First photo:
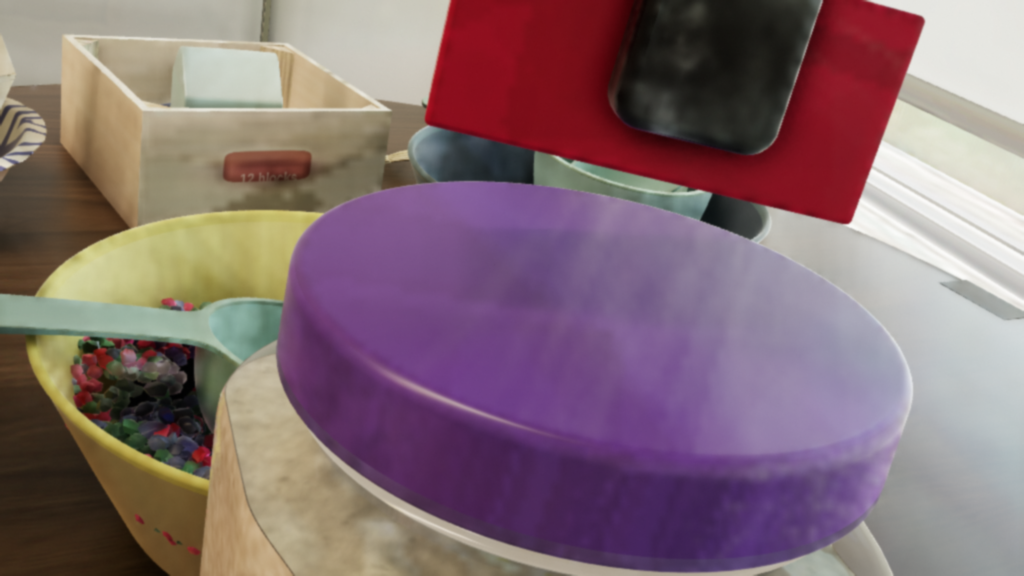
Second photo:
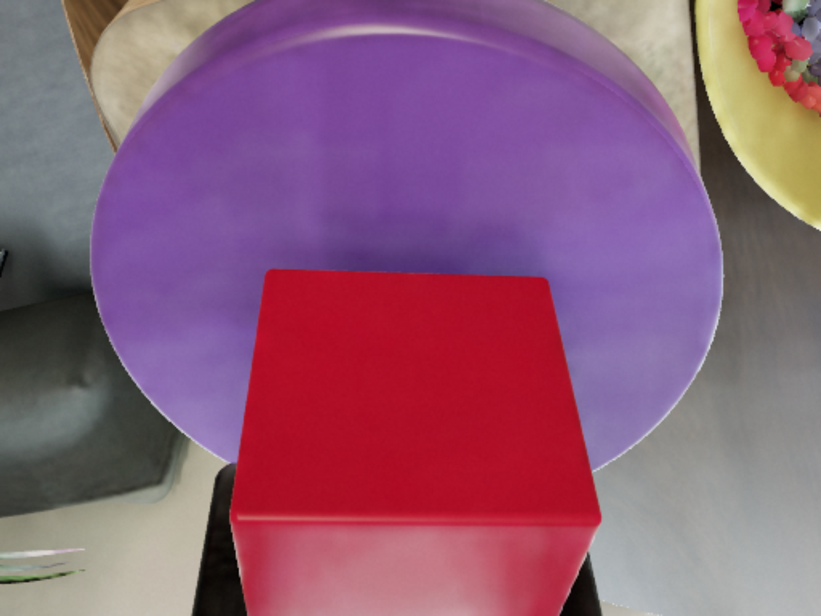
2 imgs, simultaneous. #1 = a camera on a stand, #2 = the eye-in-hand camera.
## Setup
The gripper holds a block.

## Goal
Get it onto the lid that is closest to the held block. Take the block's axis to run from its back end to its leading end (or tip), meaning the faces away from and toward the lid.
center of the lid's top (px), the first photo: (605, 288)
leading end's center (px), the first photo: (627, 152)
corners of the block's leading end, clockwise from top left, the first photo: (429, 86), (791, 174), (852, 227), (423, 125)
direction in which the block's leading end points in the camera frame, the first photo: [-0.24, 0.91, 0.33]
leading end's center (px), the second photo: (394, 440)
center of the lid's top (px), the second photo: (404, 334)
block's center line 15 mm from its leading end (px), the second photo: (396, 549)
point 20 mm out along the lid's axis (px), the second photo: (397, 438)
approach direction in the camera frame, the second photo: [0.04, -0.66, 0.75]
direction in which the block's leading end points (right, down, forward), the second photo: [-0.03, -0.71, 0.71]
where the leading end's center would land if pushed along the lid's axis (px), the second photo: (401, 325)
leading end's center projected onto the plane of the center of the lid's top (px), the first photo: (594, 287)
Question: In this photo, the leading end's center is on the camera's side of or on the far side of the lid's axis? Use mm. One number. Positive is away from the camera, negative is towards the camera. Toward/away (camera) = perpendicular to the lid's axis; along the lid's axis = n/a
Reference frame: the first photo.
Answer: -1
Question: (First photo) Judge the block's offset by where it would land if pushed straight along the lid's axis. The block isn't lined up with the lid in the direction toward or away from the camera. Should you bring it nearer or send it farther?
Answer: Farther
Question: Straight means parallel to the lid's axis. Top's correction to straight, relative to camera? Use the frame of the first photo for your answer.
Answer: 5° toward the camera.
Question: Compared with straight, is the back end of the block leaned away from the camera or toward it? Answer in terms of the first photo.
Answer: Away from the camera
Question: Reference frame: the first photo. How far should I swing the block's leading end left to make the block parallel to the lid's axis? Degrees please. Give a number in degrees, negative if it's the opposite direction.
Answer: -3
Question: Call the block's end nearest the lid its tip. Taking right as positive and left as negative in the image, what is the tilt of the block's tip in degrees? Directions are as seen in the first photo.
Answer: -3°
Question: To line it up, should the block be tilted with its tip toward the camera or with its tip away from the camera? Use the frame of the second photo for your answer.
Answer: Tilt it 4° with its tip away from the camera.
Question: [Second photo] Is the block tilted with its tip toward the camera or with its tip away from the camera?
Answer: It's tilted 4° with its tip toward the camera.
